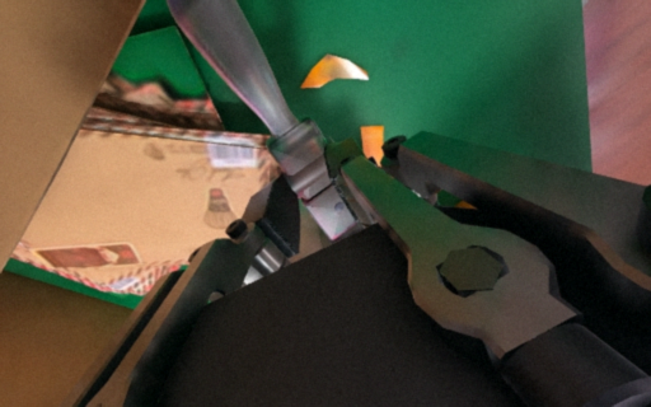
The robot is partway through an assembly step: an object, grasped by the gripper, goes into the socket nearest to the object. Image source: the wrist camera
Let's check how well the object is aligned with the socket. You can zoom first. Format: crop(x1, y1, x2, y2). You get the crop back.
crop(230, 80, 470, 320)
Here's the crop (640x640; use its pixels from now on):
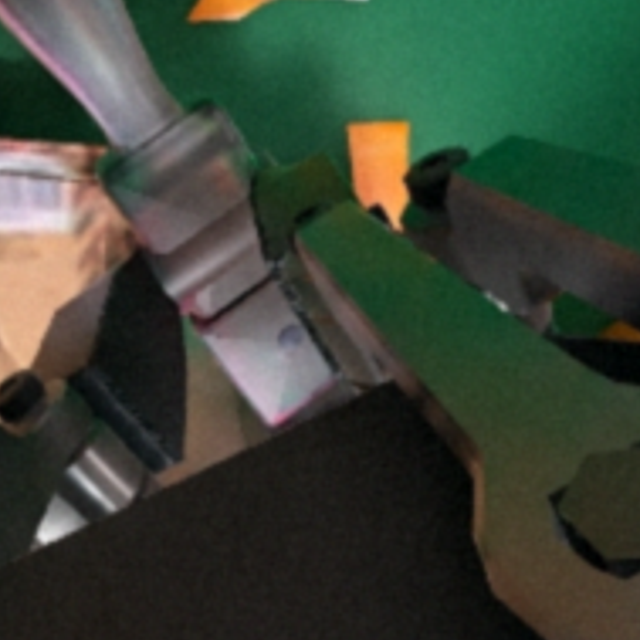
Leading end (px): [308, 369]
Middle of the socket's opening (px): [316, 363]
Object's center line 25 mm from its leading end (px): [258, 294]
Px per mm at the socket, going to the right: 4.0
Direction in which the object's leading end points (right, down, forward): [0.50, 0.71, 0.50]
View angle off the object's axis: 53.5°
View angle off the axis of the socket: 50.2°
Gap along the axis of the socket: 0.2 cm
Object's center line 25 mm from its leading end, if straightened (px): [259, 297]
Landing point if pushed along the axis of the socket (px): [311, 373]
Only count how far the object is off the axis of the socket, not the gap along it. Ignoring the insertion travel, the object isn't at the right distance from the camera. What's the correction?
Move it farther from the camera.
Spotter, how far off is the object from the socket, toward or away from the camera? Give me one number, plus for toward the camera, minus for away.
+2 mm
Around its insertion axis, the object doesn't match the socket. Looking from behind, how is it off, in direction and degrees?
Counter-clockwise by 12.4°
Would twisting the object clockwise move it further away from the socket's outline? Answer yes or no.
No
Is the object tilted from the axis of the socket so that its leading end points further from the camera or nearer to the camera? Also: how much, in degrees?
3.3° nearer
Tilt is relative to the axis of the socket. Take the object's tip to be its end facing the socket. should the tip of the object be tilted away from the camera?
yes
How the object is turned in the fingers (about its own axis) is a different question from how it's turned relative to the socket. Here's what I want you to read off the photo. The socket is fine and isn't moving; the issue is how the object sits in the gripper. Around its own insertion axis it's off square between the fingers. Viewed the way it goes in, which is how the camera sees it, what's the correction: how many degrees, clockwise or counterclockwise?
13.9 degrees clockwise
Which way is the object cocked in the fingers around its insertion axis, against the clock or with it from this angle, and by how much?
Against the clock, 13.9°
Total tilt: 3.4°
